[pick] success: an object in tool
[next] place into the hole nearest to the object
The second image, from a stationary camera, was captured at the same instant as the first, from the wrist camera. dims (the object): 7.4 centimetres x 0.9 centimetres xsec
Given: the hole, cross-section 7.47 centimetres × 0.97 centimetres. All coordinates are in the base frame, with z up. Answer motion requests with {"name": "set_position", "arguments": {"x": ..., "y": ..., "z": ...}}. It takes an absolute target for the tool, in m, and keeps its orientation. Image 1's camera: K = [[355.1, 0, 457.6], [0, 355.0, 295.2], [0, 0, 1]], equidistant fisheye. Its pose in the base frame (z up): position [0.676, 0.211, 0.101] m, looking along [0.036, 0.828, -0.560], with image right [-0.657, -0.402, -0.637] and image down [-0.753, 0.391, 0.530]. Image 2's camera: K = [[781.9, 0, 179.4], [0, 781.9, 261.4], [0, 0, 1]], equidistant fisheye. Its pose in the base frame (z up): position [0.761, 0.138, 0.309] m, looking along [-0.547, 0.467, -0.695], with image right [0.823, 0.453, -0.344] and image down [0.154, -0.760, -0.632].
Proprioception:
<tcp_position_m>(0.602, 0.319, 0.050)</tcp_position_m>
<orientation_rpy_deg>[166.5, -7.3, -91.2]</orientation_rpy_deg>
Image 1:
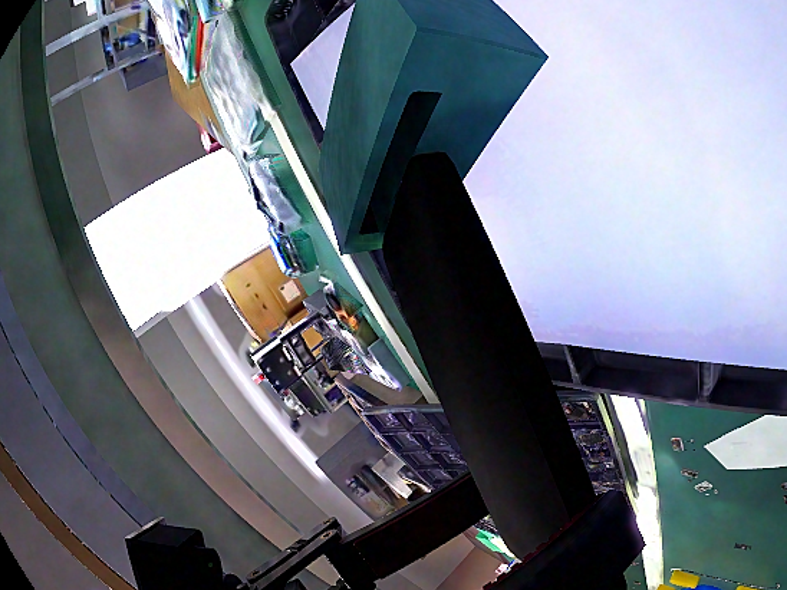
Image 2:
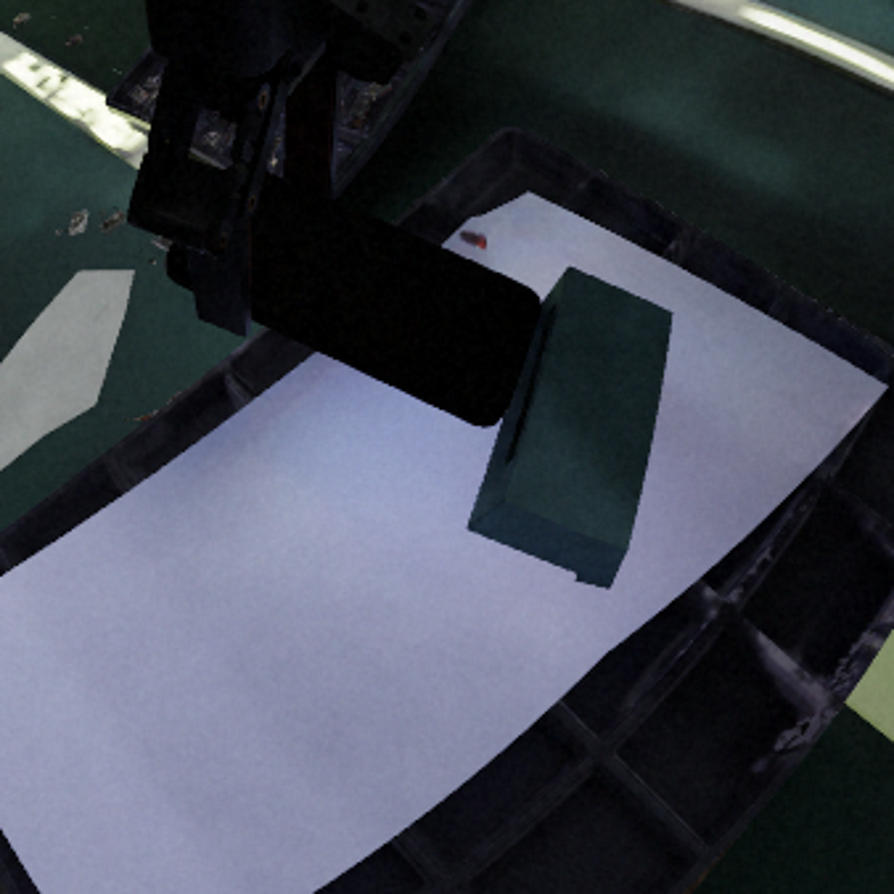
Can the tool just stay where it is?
{"name": "set_position", "arguments": {"x": 0.602, "y": 0.319, "z": 0.050}}
